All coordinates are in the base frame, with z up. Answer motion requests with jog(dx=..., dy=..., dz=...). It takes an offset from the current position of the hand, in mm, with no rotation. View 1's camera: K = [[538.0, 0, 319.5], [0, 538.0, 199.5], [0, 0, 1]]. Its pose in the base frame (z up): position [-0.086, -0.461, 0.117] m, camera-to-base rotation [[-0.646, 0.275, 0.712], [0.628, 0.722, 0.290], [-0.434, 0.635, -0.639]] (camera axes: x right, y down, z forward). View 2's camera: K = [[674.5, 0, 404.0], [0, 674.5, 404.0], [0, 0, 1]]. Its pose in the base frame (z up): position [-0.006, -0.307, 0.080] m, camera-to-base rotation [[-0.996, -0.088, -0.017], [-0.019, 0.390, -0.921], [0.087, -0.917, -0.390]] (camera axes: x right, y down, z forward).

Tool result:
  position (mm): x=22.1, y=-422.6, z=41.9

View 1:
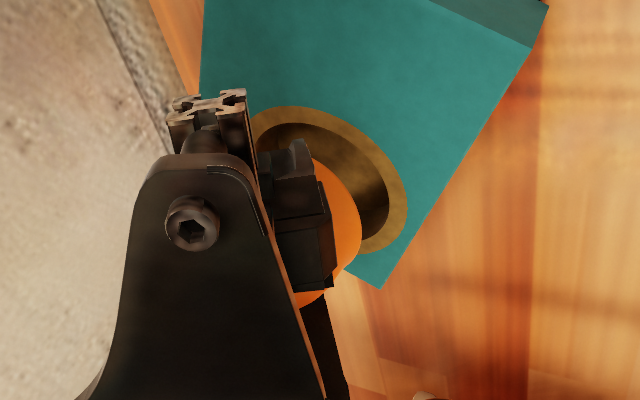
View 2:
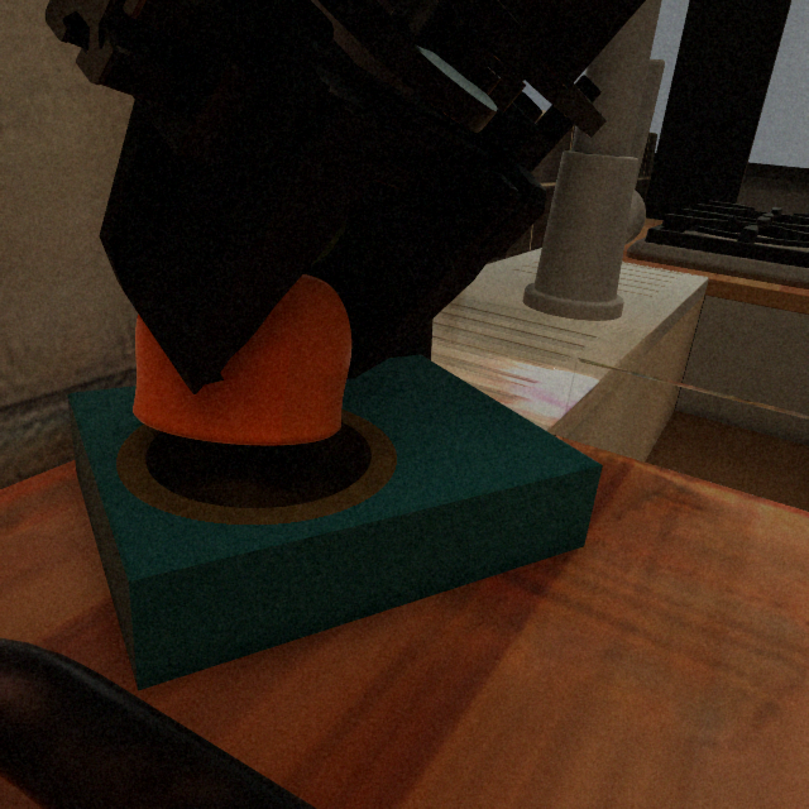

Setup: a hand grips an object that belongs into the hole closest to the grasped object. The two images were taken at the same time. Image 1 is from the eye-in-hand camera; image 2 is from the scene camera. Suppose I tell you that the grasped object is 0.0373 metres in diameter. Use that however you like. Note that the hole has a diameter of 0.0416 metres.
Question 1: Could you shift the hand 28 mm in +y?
jog(dx=0.0, dy=28.0, dz=0.0)
